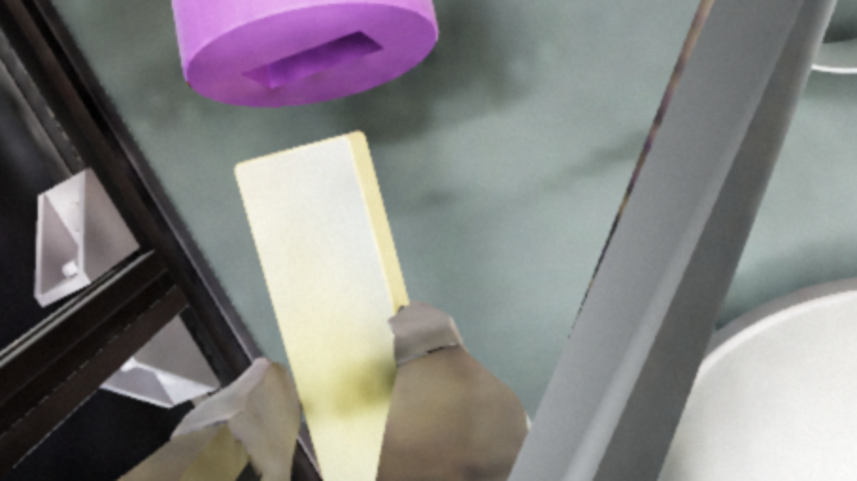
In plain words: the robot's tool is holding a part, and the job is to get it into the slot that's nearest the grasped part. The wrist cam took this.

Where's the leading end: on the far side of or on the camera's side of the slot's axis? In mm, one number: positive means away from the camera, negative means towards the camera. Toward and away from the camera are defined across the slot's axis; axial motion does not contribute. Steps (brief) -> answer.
Leading end at (298, 147), slot at (313, 61)
Gap along the axis ≈ 16.7 mm
Pushed straight in, it lands at (284, 69)
Its miss has a component of 3.7 px away from the camera
Scale that way ≈ 1.83 px/mm
Offset = 3.7 / 1.83 = 2.0 mm
Answer: 2.0
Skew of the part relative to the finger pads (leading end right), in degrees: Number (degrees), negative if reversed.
5
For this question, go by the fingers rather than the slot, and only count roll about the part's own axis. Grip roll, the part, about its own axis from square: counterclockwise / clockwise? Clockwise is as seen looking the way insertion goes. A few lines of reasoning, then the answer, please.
Across its leading end, its midline runs from (242, 161) to (356, 131)
Square in the fingers, that would run from (240, 162) to (357, 131)
So it's rolled about 6° counterclockwise
Answer: counterclockwise
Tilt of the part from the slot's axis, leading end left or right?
left
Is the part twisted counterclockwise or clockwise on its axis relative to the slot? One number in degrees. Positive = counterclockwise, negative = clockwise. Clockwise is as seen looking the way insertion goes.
-3
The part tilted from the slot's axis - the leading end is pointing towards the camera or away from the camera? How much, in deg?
towards, 17°
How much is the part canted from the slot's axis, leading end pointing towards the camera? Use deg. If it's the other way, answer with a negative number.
17
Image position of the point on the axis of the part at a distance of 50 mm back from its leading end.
(362, 378)
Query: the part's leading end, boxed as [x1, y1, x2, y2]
[231, 129, 364, 165]
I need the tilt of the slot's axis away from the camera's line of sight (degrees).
69°
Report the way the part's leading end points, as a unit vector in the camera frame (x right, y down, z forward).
[-0.26, -0.96, -0.14]
